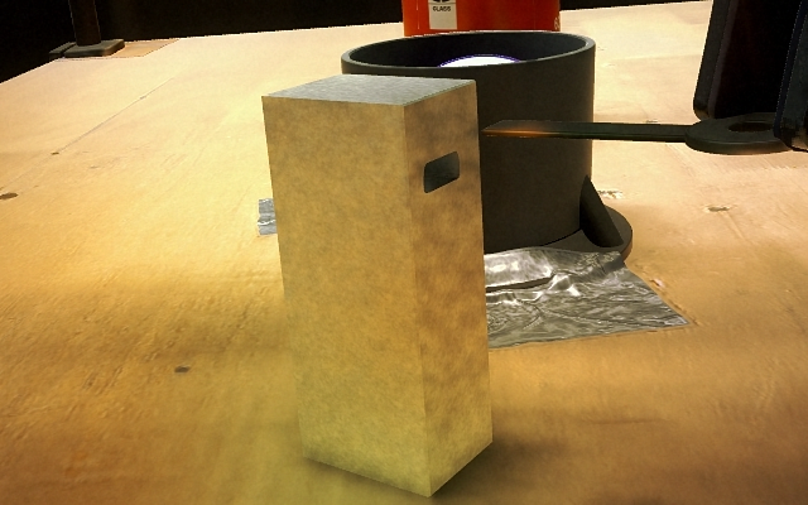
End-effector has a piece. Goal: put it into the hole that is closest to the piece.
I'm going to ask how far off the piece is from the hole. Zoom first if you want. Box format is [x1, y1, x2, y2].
[320, 0, 670, 350]
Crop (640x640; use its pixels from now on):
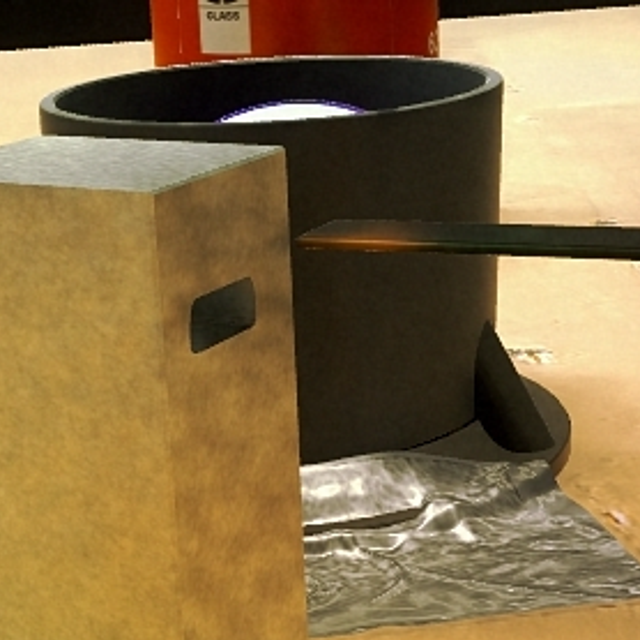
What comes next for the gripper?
Swing the piece's back end 3 degrees toward the bottom of the picture, pivoting on its leading end. Shift the piece 8.8 mm toward the bottom of the picture and 4.4 mm away from the viewer. Then guide it straight in.
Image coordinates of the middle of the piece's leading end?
(312, 233)
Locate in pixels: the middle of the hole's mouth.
(223, 314)
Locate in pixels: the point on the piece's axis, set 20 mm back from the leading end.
(505, 236)
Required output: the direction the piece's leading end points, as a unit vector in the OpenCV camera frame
[-0.82, -0.08, 0.56]
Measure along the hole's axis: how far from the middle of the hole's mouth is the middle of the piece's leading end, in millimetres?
12.2 mm
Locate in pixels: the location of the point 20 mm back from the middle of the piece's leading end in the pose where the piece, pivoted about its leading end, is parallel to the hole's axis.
(503, 247)
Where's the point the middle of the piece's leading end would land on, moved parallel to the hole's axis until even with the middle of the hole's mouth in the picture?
(207, 225)
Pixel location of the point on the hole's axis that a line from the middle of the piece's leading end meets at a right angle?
(326, 325)
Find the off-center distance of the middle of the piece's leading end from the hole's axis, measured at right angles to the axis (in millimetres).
9.9
